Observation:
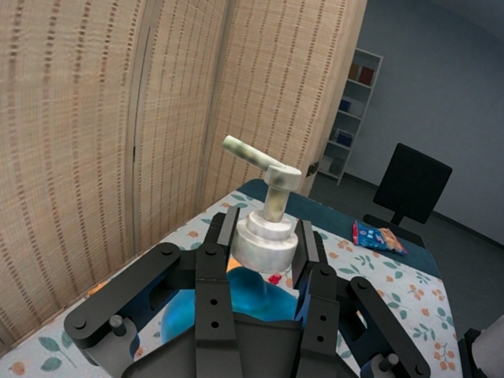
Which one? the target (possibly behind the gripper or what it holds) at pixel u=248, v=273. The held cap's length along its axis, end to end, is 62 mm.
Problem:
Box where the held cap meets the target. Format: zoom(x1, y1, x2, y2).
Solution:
zoom(200, 160, 340, 300)
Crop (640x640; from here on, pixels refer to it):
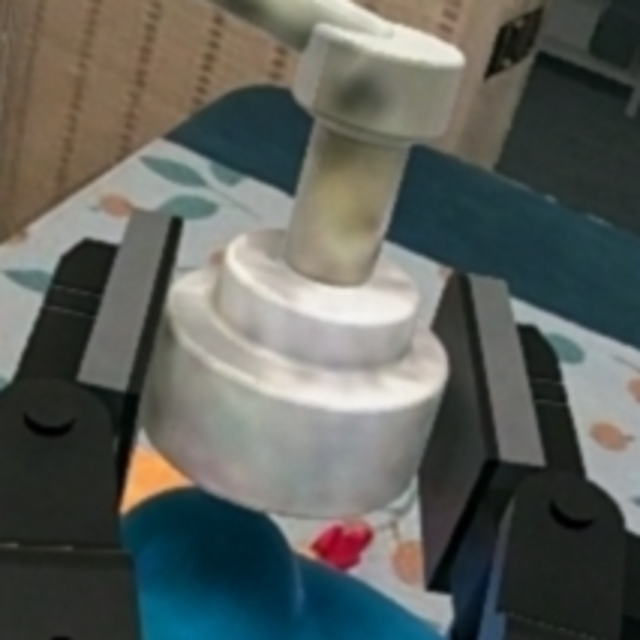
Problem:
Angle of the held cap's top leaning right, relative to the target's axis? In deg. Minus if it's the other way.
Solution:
-3
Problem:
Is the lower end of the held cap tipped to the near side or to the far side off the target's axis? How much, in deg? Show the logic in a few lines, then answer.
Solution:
If it were straight, the held cap would be seen about 50° from end-on
It's seen about 59° from end-on
Its top leans 59 - 50 = 9° to the far side, so its lower end points to the near side
Answer: 9° to the near side
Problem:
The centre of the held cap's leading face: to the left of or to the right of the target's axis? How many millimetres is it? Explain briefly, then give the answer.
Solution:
Lower end at (277, 437), target at (219, 519)
Gap along the axis ≈ 17.0 mm
Pushed straight on, it lands at (245, 526)
Its miss has a component of 26.8 px right
Scale that way ≈ 7.37 px/mm
Offset = 26.8 / 7.37 = 3.6 mm
Answer: 3.6 mm right
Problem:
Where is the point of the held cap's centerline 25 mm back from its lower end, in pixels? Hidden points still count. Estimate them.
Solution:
(328, 262)
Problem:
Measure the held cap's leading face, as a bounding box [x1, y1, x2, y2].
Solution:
[137, 363, 414, 524]
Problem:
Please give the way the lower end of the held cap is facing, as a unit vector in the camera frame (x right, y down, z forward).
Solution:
[-0.22, 0.93, 0.29]
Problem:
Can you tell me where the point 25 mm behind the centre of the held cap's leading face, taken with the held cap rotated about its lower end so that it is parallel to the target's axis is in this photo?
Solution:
(333, 279)
